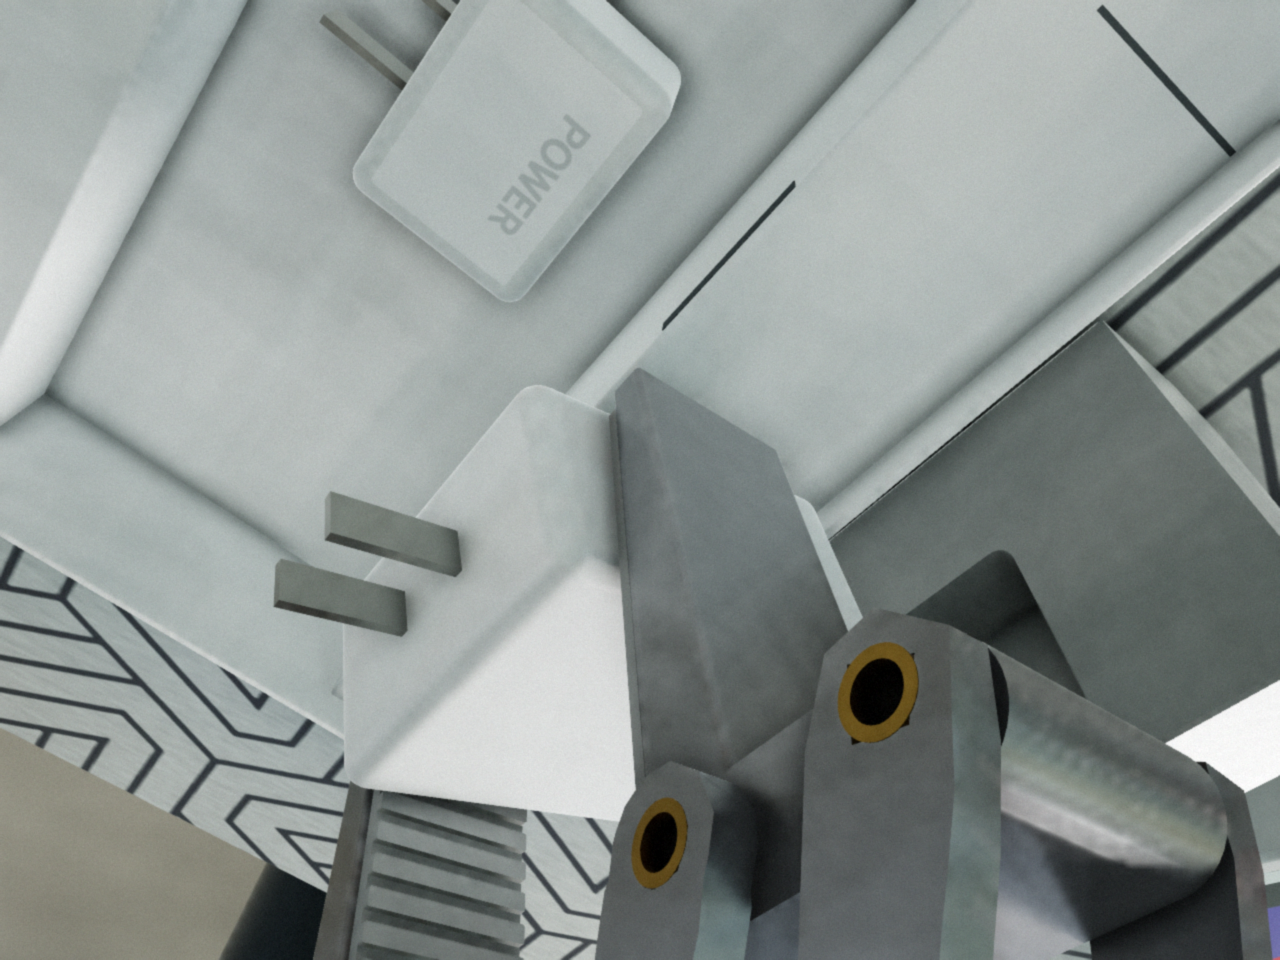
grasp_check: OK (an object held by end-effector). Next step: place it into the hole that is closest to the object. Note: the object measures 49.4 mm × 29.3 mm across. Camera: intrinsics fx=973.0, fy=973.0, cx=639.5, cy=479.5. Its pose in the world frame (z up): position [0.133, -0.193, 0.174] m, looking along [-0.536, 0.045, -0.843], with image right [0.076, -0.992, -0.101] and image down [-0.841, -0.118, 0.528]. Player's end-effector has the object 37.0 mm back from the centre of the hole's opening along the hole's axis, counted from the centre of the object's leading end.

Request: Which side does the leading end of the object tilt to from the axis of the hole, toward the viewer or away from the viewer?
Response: Away
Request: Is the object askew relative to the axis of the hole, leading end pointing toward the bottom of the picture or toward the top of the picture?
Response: Up
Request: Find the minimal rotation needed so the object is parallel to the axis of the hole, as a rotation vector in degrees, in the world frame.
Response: [-7, 6, -1]
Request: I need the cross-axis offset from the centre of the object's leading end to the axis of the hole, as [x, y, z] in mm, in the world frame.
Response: [4.9, -2.4, -3.2]
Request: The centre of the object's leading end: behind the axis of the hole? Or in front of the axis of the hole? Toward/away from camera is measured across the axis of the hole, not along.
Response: Behind
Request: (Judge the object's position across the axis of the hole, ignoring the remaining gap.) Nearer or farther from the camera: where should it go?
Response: nearer
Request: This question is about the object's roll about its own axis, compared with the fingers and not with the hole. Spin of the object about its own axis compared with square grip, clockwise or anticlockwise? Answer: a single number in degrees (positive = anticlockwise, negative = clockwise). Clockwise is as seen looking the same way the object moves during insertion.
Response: 1
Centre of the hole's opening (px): x=912, y=709
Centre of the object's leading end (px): x=735, y=667
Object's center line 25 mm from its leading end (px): x=605, y=632
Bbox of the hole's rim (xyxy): [779, 542, 1094, 876]
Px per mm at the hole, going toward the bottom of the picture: 6.0
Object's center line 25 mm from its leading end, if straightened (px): x=604, y=607
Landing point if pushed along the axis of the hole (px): x=894, y=742
